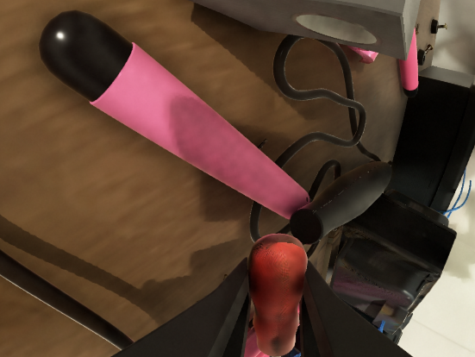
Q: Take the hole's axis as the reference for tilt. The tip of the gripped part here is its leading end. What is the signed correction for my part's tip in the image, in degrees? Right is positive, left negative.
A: 13°
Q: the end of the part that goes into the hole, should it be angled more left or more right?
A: right
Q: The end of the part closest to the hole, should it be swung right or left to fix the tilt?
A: It should be swung right.
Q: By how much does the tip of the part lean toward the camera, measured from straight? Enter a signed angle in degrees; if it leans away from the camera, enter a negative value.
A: 5°
